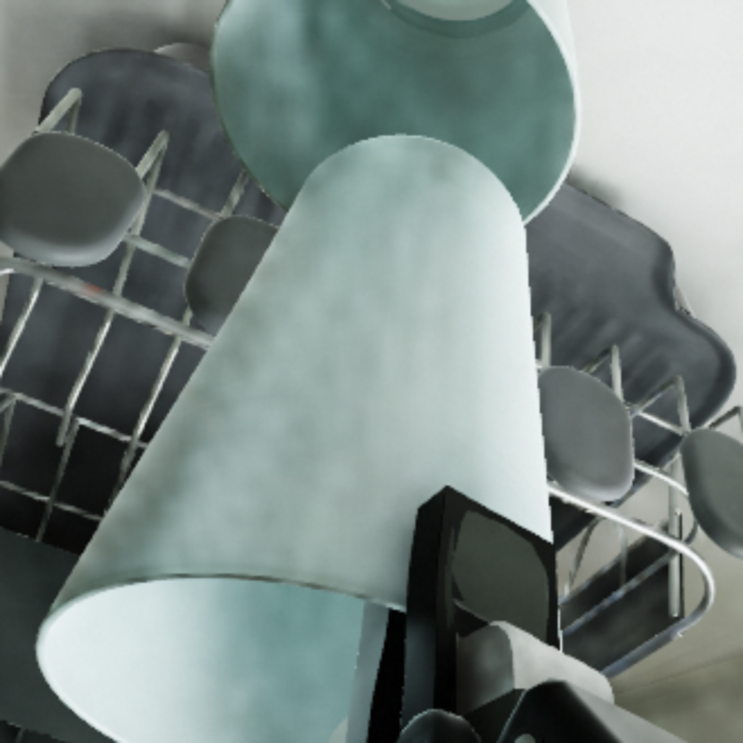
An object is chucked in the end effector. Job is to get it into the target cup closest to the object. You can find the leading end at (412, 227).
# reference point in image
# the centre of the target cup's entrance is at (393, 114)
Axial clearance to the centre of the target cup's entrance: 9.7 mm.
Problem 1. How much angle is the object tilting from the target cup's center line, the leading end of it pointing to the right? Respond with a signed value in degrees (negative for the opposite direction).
-1
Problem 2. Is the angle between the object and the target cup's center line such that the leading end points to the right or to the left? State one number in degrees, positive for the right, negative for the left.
-1
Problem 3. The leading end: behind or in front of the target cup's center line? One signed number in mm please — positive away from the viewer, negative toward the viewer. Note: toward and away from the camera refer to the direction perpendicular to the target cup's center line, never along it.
23
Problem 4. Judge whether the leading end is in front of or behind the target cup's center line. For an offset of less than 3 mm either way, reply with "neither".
Behind
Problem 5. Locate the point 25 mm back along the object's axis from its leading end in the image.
(396, 295)
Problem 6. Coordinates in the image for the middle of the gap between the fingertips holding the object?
(462, 540)
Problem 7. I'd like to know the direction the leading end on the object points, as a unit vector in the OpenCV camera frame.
[0.12, -0.75, 0.65]
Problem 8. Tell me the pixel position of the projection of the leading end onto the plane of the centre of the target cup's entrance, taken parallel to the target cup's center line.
(419, 203)
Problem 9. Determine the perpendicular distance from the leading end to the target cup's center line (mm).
26 mm
